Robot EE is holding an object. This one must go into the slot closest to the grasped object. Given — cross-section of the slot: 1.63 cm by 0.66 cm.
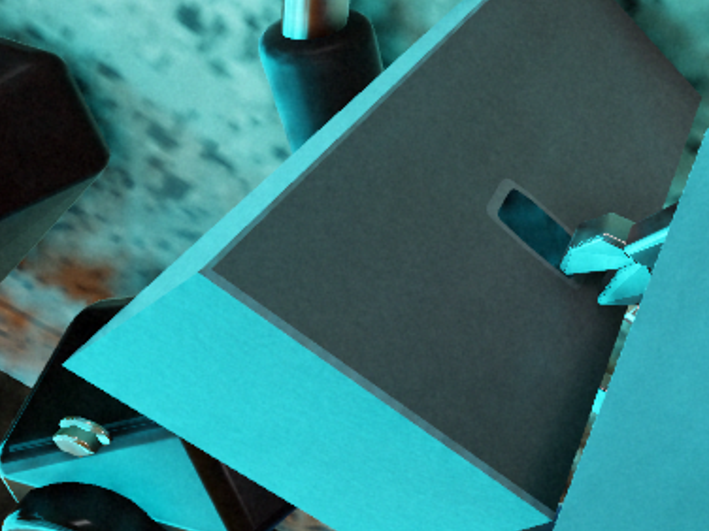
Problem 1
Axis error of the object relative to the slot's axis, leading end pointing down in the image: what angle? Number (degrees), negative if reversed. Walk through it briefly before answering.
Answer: Leading end at (584, 276)
10 mm back along its center line: (631, 253)
If it were straight, that would be at (631, 254)
The difference has a component of 0.1 px up in the image
At about 6.91 px/mm, that's 0.1 / 6.91 = 0.0 mm
Its back end leans asin(0.0 / 10) = 0° that way
=> 0
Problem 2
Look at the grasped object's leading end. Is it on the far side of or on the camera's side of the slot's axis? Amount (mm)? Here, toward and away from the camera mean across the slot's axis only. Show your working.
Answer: Leading end at (584, 276), slot at (542, 233)
Gap along the axis ≈ 1.2 mm
Pushed straight in, it lands at (578, 278)
Its miss has a component of 16.6 px away from the camera
Scale that way ≈ 5.07 px/mm
Offset = 16.6 / 5.07 = 3.3 mm
=> far side, 3.3 mm
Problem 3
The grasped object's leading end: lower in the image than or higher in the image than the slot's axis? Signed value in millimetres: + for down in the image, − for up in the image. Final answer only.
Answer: 8.5
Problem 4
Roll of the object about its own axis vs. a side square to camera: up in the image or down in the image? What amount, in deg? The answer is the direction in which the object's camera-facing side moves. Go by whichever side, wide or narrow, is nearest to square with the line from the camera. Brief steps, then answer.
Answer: Across its leading end, its midline runs from (558, 253) to (609, 297)
Square to the camera, that would run from (571, 240) to (597, 312)
So it's rolled about 36° down in the image
=> down, 36°
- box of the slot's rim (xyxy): [499, 190, 583, 277]
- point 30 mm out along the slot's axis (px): (691, 156)
